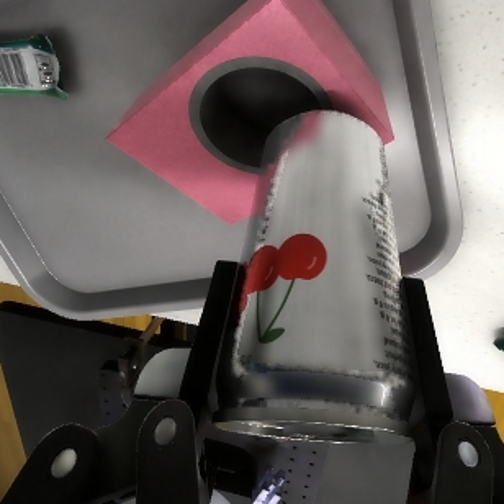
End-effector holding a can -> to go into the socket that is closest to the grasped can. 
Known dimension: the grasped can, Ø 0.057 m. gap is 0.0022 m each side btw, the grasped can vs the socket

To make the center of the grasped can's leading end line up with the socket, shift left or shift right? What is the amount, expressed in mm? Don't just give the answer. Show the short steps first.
Leading end at [324, 145], socket at [262, 123]
Gap along the axis ≈ 6.3 mm
Pushed straight in, it lands at [324, 137]
Its miss has a component of 62.9 px right
Scale that way ≈ 2.0 px/mm
Offset = 62.9 / 2.0 = 31.4 mm
Answer: Left, 31.4 mm

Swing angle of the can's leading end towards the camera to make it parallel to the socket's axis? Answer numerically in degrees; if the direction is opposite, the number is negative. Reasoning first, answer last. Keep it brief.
Leading end at [324, 145]
50 mm back along its center line: [320, 240]
If it were straight, that would be at [324, 231]
The difference has a component of 9.7 px away from the camera
At about 1.6 px/mm, that's 9.7 / 1.6 = 6.1 mm
Its rear end leans asin(6.1 / 50) = 7° that way, so its leading end points towards the camera
Answer: -7

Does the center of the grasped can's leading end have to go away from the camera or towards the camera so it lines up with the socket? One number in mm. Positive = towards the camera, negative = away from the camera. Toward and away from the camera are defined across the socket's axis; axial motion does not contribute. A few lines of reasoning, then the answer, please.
Leading end at [324, 145], socket at [262, 123]
Gap along the axis ≈ 6.3 mm
Pushed straight in, it lands at [324, 137]
Its miss has a component of 6.8 px away from the camera
Scale that way ≈ 1.58 px/mm
Offset = 6.8 / 1.58 = 4.3 mm
Answer: 4.3
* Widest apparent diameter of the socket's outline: 127 px
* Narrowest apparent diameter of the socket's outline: 99 px
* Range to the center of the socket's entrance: 16.9 cm
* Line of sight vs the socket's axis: 38°
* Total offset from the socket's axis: 31.6 mm
